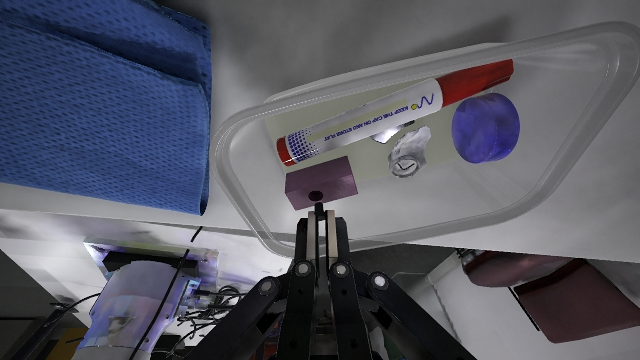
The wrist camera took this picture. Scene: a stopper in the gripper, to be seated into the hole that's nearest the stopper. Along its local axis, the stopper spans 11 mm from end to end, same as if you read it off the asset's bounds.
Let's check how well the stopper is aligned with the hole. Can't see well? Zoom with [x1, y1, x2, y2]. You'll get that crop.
[260, 150, 360, 250]
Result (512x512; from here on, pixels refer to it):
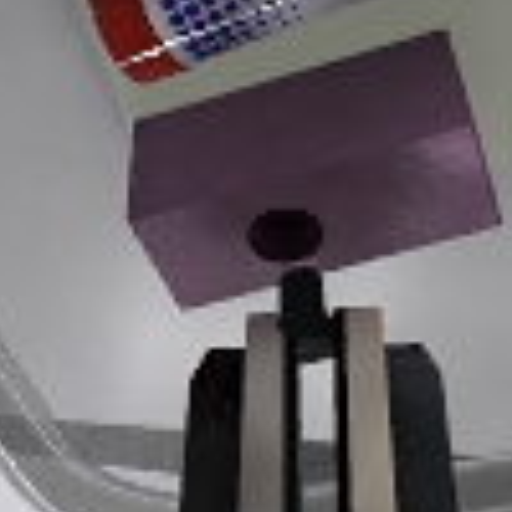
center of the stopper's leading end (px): (300, 274)
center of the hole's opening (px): (285, 236)
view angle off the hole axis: 45.1°
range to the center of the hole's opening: 15.0 cm
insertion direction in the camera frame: [-0.07, -0.65, 0.76]
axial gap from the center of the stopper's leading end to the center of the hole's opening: 7.4 mm
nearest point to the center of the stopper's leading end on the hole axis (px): (288, 275)
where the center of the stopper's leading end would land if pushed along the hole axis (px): (296, 235)
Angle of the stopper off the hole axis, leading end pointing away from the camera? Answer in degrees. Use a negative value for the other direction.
-16.6
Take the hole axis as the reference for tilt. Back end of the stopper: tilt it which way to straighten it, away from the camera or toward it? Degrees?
Toward the camera, 16.6°
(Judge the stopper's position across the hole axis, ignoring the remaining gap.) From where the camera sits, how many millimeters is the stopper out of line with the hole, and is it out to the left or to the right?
1.5 mm, to the right
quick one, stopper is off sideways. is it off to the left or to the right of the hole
to the right
